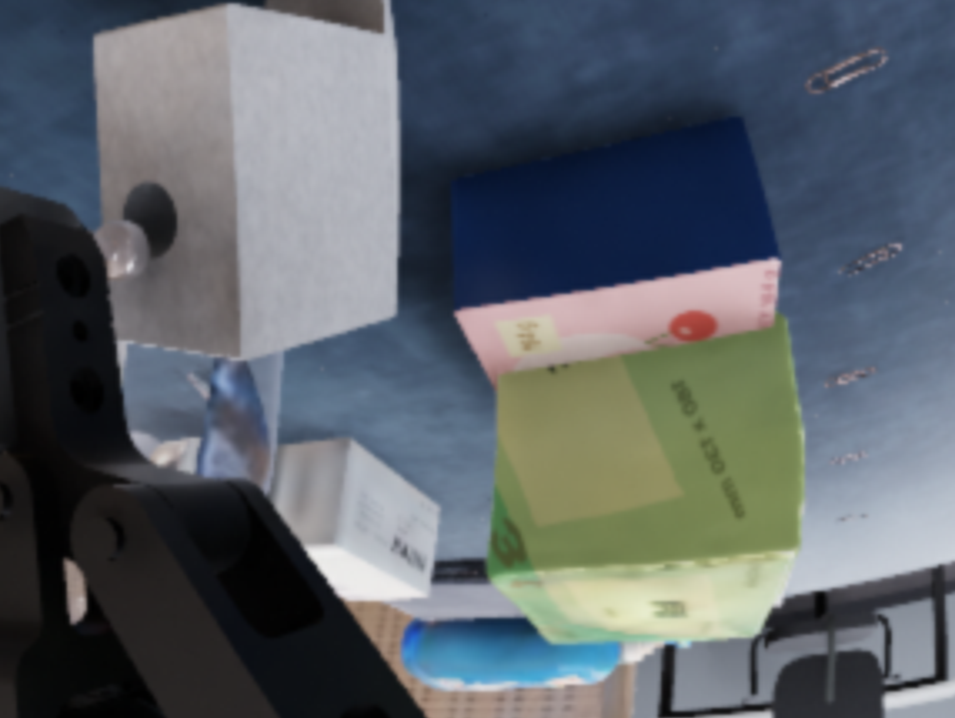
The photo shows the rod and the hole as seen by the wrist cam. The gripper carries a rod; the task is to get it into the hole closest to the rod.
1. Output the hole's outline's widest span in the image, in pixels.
77 px

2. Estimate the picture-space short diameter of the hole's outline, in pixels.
54 px

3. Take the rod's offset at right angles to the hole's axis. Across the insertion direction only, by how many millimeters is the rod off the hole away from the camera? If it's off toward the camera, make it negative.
+3.8 mm

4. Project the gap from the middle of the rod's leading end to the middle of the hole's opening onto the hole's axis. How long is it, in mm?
2.6 mm

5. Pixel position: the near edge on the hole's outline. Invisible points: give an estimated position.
(177, 217)

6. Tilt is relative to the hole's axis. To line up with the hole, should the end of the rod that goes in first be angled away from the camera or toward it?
toward

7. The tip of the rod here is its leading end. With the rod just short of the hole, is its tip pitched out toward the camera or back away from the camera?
Back away from the camera

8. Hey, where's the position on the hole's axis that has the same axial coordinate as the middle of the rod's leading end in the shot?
(138, 221)

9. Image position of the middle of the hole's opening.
(149, 220)

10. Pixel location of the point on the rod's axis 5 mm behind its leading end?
(110, 250)

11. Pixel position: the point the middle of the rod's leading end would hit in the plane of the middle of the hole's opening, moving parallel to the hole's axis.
(137, 250)

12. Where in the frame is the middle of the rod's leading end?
(127, 251)

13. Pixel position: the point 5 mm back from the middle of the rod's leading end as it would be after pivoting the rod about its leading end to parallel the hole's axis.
(107, 253)
